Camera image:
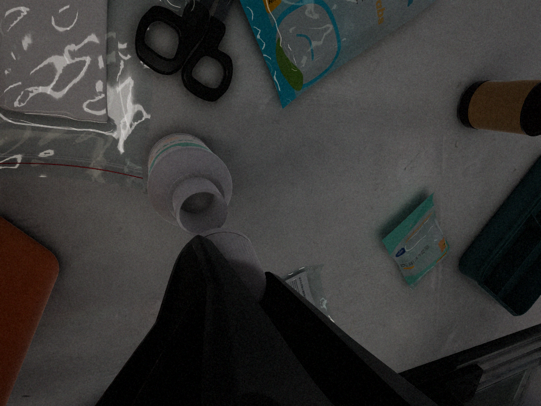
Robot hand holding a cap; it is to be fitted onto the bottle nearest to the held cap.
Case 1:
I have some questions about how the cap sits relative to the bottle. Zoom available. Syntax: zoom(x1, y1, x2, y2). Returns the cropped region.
zoom(120, 150, 280, 310)
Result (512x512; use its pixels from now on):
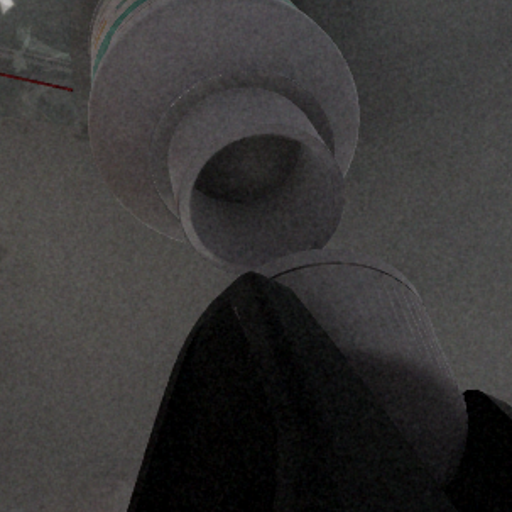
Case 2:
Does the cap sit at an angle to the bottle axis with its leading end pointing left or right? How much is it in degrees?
right, 4°
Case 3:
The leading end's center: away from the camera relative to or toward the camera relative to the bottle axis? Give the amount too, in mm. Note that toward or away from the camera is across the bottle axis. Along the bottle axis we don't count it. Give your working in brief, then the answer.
Leading end at [316, 347], bottle at [264, 202]
Gap along the axis ≈ 22.1 mm
Pushed straight on, it lands at [285, 271]
Its miss has a component of 71.5 px away from the camera
Scale that way ≈ 6.45 px/mm
Offset = 71.5 / 6.45 = 11.1 mm
=> away, 11.1 mm
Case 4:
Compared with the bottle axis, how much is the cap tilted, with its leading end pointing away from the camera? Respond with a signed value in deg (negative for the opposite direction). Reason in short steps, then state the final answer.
If it were straight, the cap would be seen about 32° from end-on
It's seen about 37° from end-on
Its back end leans 37 - 32 = 5° away from the camera, so its leading end points toward the camera
=> -5
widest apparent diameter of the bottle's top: 170 px
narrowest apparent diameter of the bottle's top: 152 px
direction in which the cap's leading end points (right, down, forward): [-0.31, -0.43, 0.85]
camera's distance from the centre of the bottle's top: 13.8 cm
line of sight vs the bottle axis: 23°
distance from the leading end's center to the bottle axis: 11.1 mm
